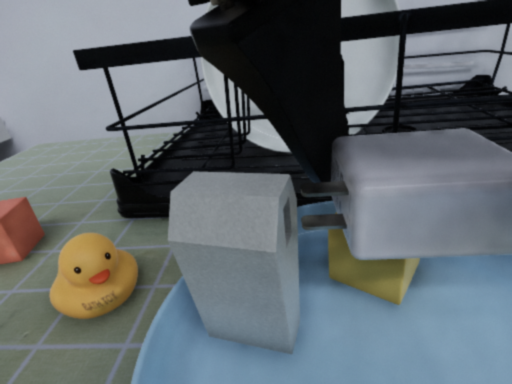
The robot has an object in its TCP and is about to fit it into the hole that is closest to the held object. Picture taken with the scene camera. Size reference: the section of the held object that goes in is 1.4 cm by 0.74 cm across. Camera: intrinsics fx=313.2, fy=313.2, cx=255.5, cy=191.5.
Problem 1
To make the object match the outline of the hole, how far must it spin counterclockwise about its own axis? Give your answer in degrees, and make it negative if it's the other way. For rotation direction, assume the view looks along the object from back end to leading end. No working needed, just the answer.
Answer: -0.5
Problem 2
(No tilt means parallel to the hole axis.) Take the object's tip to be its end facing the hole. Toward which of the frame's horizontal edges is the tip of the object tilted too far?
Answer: Toward the bottom edge
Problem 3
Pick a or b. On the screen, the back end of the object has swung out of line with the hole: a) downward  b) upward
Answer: b
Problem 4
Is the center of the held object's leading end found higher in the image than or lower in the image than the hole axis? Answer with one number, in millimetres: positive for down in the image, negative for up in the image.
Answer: -5.3
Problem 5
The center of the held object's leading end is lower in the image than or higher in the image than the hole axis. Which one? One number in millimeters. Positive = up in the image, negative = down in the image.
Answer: 5.3
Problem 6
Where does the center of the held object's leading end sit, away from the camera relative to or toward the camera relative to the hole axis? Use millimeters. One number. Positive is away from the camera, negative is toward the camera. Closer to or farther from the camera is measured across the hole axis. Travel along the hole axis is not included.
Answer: 1.5
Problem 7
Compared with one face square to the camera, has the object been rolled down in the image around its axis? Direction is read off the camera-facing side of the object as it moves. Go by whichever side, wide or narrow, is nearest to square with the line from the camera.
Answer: yes
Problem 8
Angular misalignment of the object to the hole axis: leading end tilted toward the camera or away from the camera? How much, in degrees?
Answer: 13.3° toward
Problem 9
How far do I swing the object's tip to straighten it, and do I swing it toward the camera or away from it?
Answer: 13.3°, away from the camera
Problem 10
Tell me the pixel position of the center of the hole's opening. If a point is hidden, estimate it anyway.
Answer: x=287, y=222
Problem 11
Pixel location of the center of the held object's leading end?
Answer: x=301, y=207
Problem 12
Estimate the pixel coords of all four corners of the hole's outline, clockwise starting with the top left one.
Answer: x=289, y=195, x=291, y=233, x=286, y=248, x=283, y=209
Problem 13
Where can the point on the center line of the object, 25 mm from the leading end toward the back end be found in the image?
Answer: x=378, y=203
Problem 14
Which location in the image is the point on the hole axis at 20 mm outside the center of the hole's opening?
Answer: x=350, y=227
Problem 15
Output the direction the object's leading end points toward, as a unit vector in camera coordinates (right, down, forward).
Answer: [-1.00, 0.05, 0.08]
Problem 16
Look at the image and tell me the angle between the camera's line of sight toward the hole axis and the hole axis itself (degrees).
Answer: 77.6
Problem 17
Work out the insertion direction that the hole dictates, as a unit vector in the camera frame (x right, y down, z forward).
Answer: [-0.95, -0.05, 0.32]
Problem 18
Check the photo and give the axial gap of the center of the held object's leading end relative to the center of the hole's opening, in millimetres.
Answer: 4.0
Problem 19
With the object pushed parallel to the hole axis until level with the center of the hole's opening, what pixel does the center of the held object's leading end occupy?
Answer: x=289, y=206
